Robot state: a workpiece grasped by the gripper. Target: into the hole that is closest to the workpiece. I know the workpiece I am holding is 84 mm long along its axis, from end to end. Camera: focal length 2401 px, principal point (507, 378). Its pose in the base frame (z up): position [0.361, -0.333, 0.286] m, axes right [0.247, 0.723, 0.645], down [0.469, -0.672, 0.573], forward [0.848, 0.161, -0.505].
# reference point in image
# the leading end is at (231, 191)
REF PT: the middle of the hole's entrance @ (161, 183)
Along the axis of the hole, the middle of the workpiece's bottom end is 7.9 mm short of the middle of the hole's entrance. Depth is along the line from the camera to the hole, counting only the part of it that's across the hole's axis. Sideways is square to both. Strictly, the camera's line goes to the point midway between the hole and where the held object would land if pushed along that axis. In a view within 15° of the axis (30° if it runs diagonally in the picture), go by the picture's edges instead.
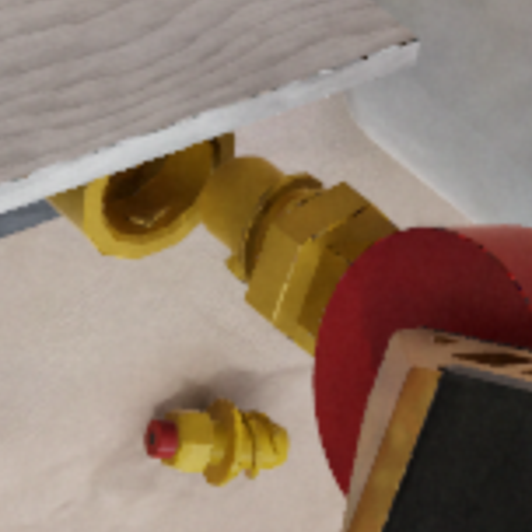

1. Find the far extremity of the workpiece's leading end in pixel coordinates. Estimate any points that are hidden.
(253, 211)
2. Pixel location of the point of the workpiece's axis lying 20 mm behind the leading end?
(307, 253)
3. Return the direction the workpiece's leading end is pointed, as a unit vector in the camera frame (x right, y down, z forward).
[-0.65, -0.53, 0.54]
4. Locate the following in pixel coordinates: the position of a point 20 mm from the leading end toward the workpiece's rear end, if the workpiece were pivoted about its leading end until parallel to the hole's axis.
(307, 259)
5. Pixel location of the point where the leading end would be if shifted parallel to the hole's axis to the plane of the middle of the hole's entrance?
(203, 164)
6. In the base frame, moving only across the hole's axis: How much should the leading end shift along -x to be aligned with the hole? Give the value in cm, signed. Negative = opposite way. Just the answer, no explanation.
0.34
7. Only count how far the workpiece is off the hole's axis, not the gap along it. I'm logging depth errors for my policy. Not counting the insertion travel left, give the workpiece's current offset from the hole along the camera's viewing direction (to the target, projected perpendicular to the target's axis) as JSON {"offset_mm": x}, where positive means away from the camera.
{"offset_mm": 4.5}
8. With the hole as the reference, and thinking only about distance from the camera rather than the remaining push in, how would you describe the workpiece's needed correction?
Closer to the camera
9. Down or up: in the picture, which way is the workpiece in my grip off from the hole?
up
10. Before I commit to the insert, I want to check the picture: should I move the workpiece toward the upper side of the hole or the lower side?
Move it toward the lower side in the picture.
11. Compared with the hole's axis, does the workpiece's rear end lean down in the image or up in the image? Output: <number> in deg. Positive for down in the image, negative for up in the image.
-2
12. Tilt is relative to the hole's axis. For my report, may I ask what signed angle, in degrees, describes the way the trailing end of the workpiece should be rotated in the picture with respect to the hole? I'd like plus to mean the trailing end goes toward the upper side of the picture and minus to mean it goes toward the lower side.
-2°
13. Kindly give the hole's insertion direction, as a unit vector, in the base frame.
[0.00, 0.00, -1.00]
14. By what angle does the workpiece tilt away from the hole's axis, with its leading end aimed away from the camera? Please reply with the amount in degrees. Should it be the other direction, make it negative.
3
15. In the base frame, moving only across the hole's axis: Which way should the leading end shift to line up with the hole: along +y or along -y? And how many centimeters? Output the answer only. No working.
0.74 cm -y
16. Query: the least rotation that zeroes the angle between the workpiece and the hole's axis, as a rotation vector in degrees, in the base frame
[2, 3, 0]
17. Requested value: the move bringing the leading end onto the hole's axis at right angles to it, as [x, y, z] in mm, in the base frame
[-3.4, -7.4, 0.0]
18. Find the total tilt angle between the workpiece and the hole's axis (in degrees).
3
